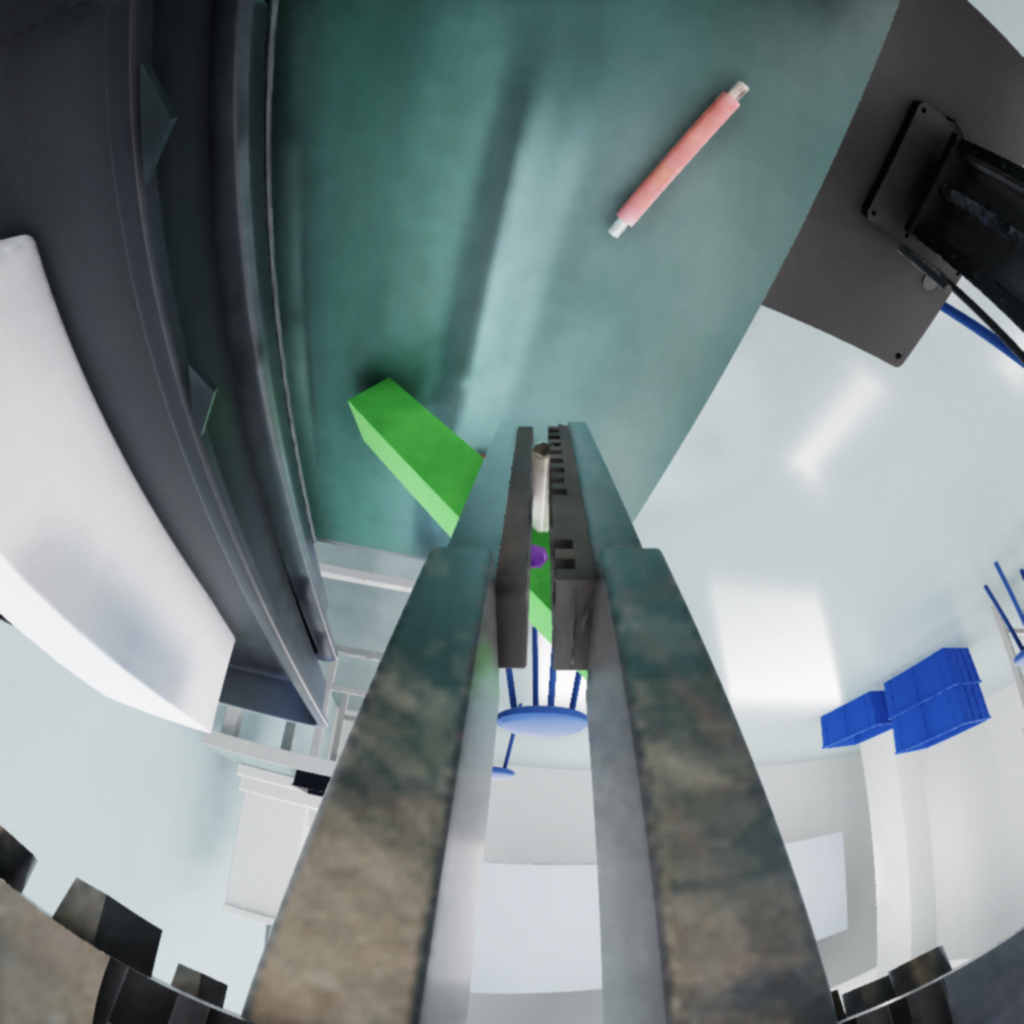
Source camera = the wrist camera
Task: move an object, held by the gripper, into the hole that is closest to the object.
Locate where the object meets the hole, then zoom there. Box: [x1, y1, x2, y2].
[420, 390, 630, 600]
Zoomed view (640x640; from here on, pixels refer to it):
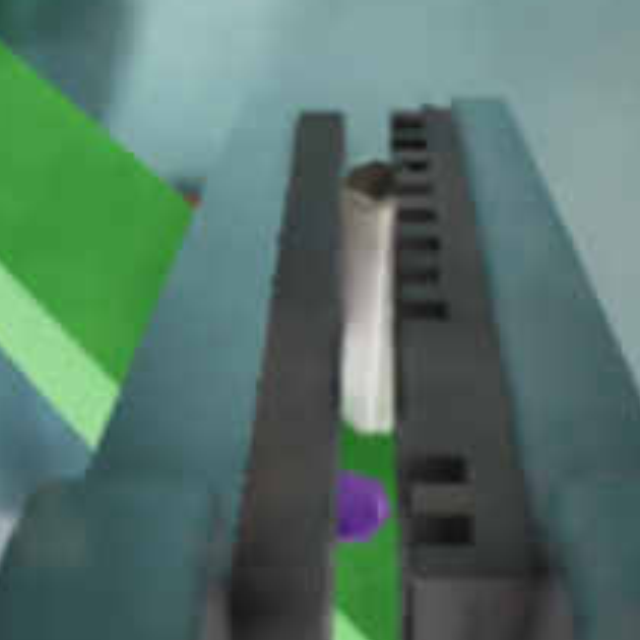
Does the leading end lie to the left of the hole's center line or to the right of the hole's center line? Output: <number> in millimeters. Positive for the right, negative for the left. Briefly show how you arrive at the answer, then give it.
Leading end at (372, 410), hole at (346, 507)
Gap along the axis ≈ 5.9 mm
Pushed straight in, it lands at (377, 462)
Its miss has a component of 35.0 px to the right
Scale that way ≈ 14.69 px/mm
Offset = 35.0 / 14.69 = 2.4 mm
So: +2.4
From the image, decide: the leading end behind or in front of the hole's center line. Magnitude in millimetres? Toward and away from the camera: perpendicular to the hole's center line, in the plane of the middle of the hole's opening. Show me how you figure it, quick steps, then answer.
Leading end at (372, 410), hole at (346, 507)
Gap along the axis ≈ 5.9 mm
Pushed straight in, it lands at (377, 462)
Its miss has a component of 41.7 px away from the viewer
Scale that way ≈ 12.02 px/mm
Offset = 41.7 / 12.02 = 3.5 mm
So: Behind, 3.5 mm
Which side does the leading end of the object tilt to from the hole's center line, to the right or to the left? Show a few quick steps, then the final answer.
Leading end at (372, 410)
20 mm back along its center line: (376, 194)
If it were straight, that would be at (352, 191)
The difference has a component of 22.9 px to the right
At about 17.94 px/mm, that's 22.9 / 17.94 = 1.3 mm
Its tail end leans asin(1.3 / 20) = 4° that way, so its leading end points to the left
So: Left
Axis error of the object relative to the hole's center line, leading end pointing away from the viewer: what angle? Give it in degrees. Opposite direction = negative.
+1
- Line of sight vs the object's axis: 37°
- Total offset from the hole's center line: 4.2 mm
